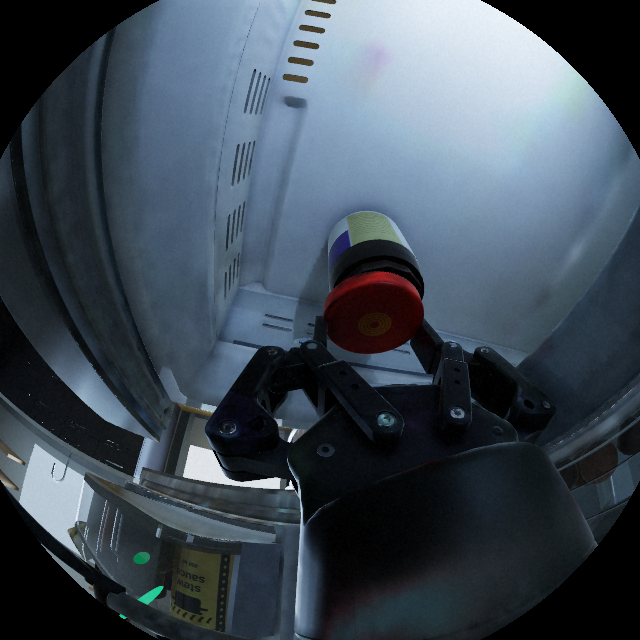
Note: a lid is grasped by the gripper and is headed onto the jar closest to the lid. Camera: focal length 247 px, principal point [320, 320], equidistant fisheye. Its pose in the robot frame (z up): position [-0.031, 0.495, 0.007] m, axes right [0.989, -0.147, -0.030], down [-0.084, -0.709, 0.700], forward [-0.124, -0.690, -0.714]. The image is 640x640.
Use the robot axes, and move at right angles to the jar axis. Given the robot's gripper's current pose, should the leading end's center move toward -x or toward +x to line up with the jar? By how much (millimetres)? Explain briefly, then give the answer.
Move to the right ≈ 6.4 mm, along [0.99, 0.16, 0.00]
Move away from the viewer ≈ -1.2 mm, along [0.16, -0.99, 0.00]
x: 6.4 × 0.99 + -1.2 × 0.16 = 6.1 mm
=> 6.1 mm +x
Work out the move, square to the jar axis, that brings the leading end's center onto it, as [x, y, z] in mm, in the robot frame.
[6.1, 2.2, 0.0]
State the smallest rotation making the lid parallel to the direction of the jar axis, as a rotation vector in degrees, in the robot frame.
[-2, 0, 0]
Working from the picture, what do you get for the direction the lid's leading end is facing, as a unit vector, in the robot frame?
[0.00, 0.03, -1.00]
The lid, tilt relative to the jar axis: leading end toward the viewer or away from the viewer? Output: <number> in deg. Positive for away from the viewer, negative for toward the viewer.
-2
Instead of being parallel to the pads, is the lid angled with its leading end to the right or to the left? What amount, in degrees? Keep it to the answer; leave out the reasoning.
0°
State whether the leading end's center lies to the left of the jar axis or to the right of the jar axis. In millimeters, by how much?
6.4 mm left
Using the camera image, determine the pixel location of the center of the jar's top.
[380, 304]
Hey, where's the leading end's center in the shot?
[372, 312]
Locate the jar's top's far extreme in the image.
[386, 332]
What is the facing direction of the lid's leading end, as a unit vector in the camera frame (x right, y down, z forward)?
[0.02, -0.72, 0.69]
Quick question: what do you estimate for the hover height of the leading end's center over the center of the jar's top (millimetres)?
4.5
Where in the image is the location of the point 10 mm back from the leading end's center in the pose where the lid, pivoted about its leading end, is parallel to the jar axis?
[374, 323]
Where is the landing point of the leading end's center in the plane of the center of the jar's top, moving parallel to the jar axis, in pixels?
[371, 307]
